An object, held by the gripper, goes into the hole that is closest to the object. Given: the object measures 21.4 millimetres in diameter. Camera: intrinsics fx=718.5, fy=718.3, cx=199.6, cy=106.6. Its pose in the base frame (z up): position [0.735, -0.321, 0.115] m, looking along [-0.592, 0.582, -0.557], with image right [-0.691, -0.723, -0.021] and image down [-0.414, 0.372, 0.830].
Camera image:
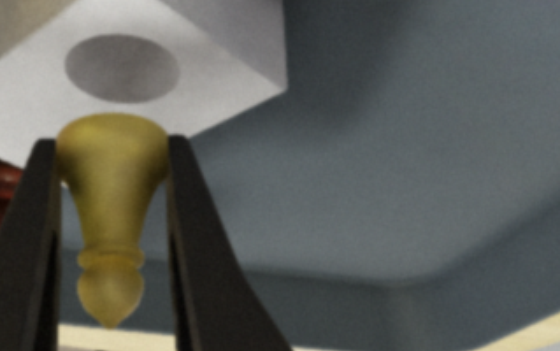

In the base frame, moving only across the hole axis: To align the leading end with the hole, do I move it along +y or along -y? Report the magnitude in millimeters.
0.1 mm -y

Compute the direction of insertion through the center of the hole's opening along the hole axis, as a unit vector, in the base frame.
[0.00, 0.00, -1.00]

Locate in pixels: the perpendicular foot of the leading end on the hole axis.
[115, 143]

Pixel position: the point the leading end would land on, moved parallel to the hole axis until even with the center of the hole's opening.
[121, 70]

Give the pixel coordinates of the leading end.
[113, 142]

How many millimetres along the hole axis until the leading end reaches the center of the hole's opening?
16.6 mm

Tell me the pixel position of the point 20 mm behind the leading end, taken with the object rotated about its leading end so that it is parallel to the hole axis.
[103, 244]

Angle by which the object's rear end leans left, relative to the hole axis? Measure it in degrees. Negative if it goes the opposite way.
-4

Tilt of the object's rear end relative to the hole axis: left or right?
right

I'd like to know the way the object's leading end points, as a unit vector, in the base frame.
[0.05, 0.05, -1.00]

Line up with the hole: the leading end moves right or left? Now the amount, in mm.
0.3 mm right

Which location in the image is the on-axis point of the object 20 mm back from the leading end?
[111, 244]

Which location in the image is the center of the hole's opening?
[122, 71]

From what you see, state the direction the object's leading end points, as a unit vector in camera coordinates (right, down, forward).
[-0.05, -0.83, 0.56]

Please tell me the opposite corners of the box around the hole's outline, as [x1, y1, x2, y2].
[64, 34, 180, 103]

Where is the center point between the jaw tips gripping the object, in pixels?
[112, 151]
